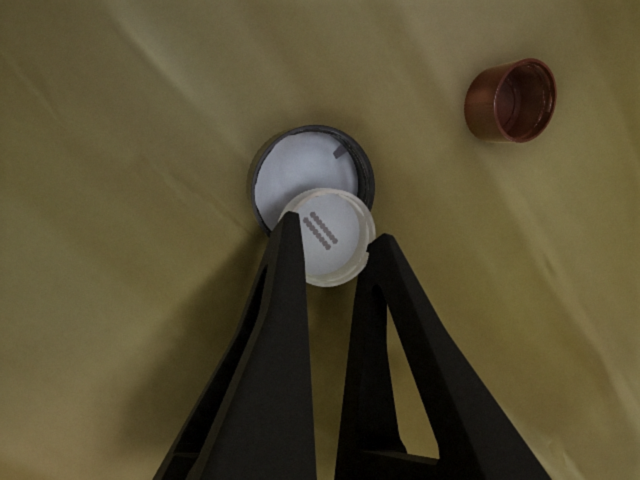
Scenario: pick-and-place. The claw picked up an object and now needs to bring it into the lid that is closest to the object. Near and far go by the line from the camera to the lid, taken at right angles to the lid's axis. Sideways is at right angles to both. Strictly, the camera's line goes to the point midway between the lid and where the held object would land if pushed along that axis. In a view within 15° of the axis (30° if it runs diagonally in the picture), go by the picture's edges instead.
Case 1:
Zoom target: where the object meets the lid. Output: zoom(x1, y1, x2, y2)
zoom(180, 60, 510, 390)
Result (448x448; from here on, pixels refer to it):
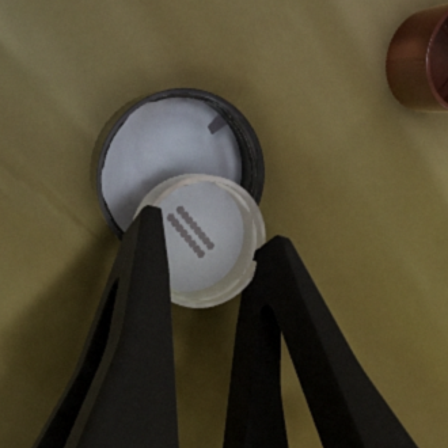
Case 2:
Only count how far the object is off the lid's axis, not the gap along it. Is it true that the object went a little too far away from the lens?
Yes
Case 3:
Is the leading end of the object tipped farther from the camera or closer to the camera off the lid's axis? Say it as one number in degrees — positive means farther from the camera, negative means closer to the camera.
+3
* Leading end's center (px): (189,235)
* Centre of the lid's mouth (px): (185,180)
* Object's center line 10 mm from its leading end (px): (203,242)
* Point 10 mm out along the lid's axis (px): (198,186)
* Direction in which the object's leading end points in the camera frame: [-0.32, -0.18, 0.93]
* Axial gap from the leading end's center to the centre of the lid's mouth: 3.6 mm
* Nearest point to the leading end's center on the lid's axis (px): (189,182)
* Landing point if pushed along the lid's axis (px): (185,232)
